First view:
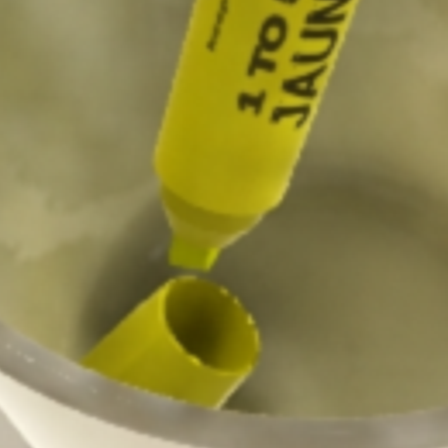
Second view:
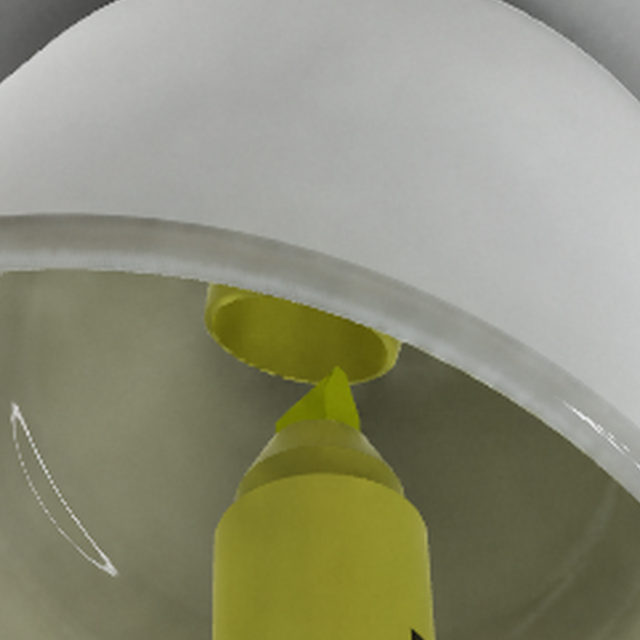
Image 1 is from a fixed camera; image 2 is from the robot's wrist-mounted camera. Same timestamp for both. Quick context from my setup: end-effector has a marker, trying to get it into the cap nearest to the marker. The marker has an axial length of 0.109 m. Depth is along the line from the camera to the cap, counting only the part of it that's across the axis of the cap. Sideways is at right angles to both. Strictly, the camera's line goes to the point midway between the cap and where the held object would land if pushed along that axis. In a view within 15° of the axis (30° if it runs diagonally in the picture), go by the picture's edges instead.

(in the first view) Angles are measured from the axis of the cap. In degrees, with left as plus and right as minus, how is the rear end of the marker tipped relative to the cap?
+20°

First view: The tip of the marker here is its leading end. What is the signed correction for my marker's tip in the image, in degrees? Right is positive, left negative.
-20°

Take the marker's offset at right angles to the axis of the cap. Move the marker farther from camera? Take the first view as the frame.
Yes

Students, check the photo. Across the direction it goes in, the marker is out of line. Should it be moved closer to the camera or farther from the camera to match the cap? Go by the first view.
Farther

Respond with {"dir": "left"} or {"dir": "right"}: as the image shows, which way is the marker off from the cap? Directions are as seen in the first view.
{"dir": "left"}
